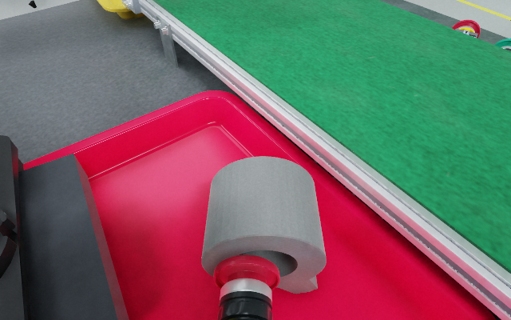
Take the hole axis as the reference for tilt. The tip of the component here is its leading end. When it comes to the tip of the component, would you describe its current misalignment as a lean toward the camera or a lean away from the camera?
Away

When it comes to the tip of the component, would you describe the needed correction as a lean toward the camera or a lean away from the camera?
Toward

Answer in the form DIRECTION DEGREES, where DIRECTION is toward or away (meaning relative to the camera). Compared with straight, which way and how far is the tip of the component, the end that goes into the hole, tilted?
away 6

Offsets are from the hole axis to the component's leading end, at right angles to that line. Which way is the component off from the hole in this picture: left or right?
left

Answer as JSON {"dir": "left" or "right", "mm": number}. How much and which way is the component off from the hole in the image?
{"dir": "left", "mm": 10.0}
